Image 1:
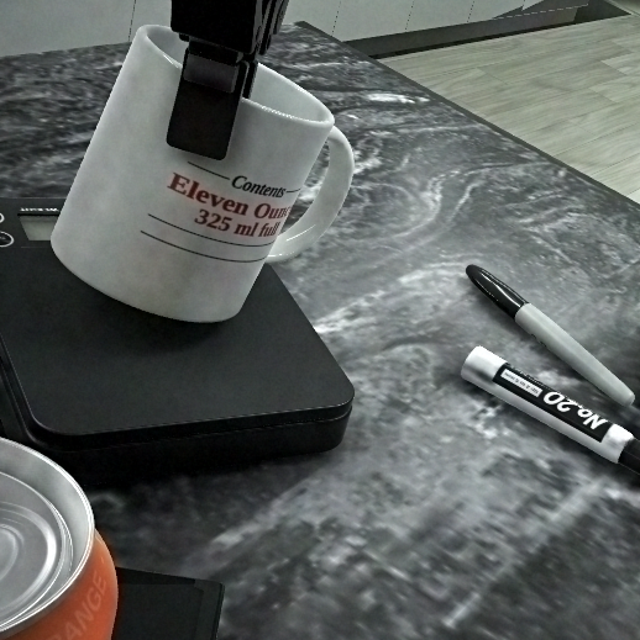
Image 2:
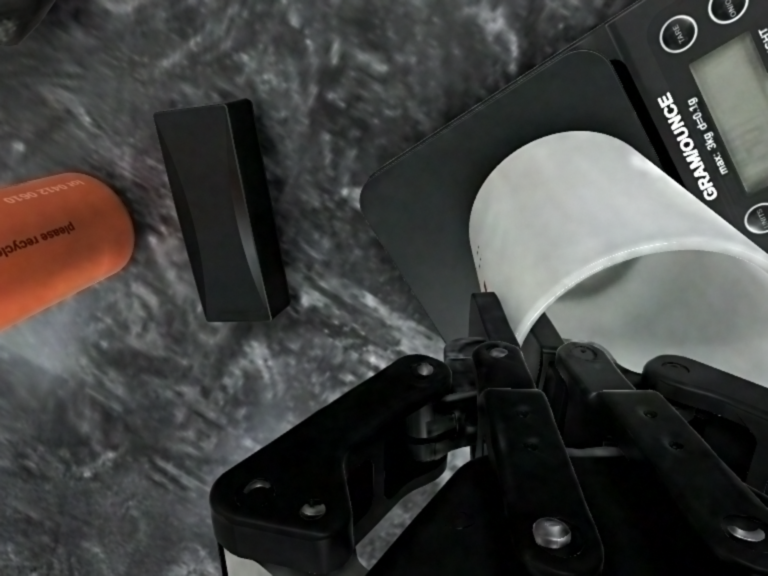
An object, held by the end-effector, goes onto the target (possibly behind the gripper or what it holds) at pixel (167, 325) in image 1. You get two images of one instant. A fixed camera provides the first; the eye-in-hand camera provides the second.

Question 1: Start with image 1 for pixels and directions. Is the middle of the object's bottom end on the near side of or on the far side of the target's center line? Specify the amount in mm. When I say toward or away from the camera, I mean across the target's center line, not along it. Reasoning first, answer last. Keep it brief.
Image 1: leading end at (148, 274), target at (167, 325)
Image 2: leading end at (560, 221), target at (527, 240)
Let g be the gap along the axis, d the offset away from image 1's camera, and s the offset to the right in image 1
s ≈ -11.0 mm
In image 1 it looks 20.2 mm out along the axis: 0.83 g + 0.56 d + 0.01 s = 20.2
In image 2 it looks 14.5 mm across the axis (right is positive): 1.0 d + 0.02 s = 14.5
Solving: g = 14.5 mm, d = 14.7 mm
=> 14.7 mm to the far side
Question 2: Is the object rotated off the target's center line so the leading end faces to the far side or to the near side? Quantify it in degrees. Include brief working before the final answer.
If it were straight, the object would be seen about 58° from end-on
It's seen about 68° from end-on
Its tail end leans 68 - 58 = 10° to the far side, so its leading end points to the near side
=> 10° to the near side
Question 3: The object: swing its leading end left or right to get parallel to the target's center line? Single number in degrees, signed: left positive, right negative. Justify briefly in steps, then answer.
Leading end at (148, 274)
50 mm back along its center line: (195, 172)
If it were straight, that would be at (167, 171)
The difference has a component of 27.8 px right
At about 2.65 px/mm, that's 27.8 / 2.65 = 10.5 mm
Its tail end leans asin(10.5 / 50) = 12° that way, so its leading end points left
=> -12
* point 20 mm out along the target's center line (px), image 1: (175, 286)
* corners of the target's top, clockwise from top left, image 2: (346, 192), (596, 31), (725, 291), (476, 393)
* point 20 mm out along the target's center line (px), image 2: (528, 253)
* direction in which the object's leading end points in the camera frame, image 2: [0.02, -0.54, 0.84]
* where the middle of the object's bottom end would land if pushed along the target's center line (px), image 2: (558, 213)
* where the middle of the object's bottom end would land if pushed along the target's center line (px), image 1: (143, 302)
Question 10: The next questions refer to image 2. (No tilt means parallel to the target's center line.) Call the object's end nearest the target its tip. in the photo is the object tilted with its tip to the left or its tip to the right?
left
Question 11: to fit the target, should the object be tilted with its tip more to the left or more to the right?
right
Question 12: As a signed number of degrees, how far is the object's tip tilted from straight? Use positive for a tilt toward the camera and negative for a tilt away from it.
+13°
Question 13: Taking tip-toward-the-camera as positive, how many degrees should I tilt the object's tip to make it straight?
-13 degrees
